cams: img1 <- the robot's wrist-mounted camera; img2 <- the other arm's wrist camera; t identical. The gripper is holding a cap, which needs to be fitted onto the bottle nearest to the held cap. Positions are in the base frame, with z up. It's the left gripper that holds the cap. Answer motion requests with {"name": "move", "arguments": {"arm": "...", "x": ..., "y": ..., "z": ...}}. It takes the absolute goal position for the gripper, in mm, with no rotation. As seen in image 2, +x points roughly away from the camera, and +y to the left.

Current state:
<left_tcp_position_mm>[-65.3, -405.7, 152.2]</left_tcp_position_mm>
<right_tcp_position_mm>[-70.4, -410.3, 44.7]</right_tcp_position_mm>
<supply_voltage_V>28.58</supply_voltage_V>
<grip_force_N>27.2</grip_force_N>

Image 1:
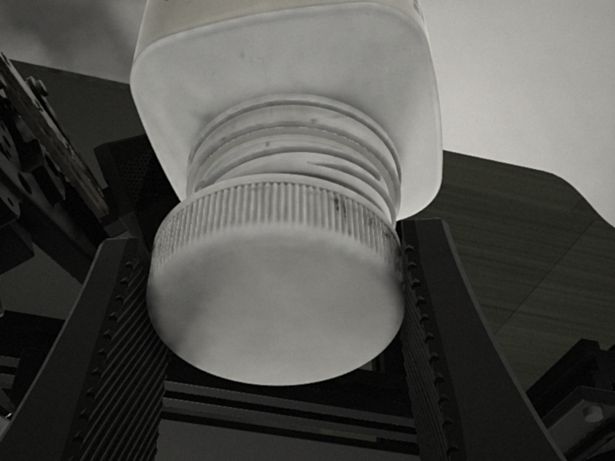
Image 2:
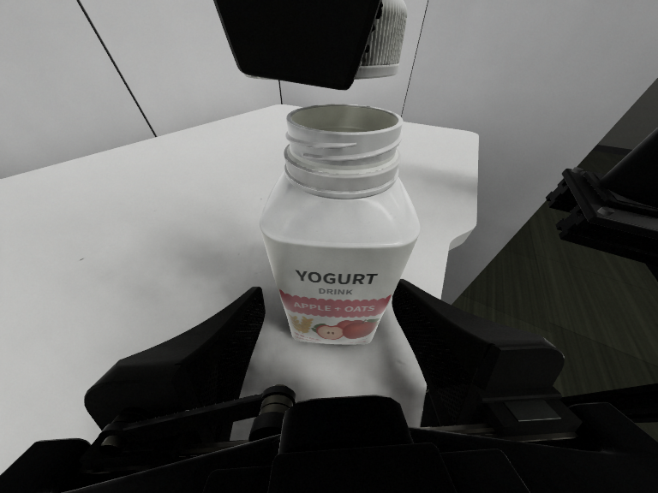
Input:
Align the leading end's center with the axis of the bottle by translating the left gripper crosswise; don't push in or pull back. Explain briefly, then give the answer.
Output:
Now at [-65.3, -405.7, 152.2]
Move by [0.4, -6.8, 0.0]
x: -65.3 + 0.4 = -64.9
y: -405.7 - 6.8 = -412.5
z: 152.2 + 0.0 = 152.2
So: {"name": "move", "arguments": {"arm": "left", "x": -64.9, "y": -412.5, "z": 152.2}}

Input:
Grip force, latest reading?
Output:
27.2 N
